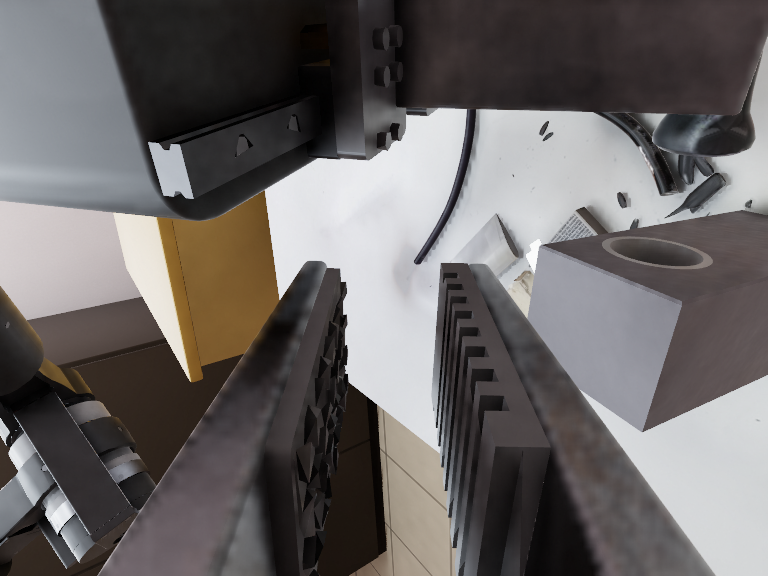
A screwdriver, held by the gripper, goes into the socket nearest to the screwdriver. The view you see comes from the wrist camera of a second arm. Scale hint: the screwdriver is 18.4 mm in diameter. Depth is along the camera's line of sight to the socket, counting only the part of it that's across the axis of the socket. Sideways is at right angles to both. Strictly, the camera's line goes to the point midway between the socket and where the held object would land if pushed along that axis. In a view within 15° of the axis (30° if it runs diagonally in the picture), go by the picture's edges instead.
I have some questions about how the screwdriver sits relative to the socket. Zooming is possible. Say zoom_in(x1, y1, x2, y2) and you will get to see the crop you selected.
zoom_in(508, 50, 768, 310)
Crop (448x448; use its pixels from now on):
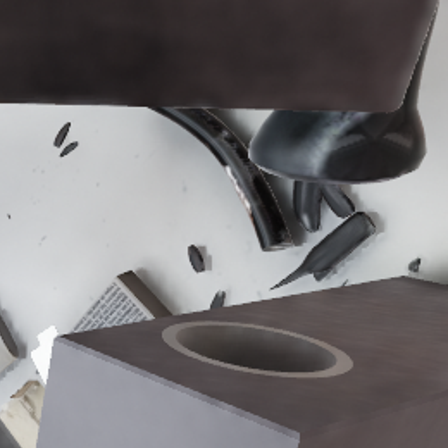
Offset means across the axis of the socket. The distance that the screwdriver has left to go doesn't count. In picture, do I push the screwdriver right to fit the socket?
No
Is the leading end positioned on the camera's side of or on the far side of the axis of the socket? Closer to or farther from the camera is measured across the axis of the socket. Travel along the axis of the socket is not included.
far side
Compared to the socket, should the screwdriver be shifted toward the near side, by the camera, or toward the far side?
Toward the near side, 3.1 mm.
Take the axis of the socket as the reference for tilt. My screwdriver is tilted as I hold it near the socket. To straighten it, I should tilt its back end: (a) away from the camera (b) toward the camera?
a
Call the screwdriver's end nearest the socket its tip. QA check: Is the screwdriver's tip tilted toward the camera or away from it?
The tip is tilted 8.4° away from the camera.
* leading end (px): [328, 170]
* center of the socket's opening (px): [253, 346]
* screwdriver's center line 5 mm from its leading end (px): [338, 129]
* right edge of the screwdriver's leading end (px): [417, 175]
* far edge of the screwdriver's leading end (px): [331, 153]
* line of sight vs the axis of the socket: 73.8 degrees
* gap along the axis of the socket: 23.0 mm
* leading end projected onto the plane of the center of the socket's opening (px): [278, 344]
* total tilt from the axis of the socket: 8.4 degrees
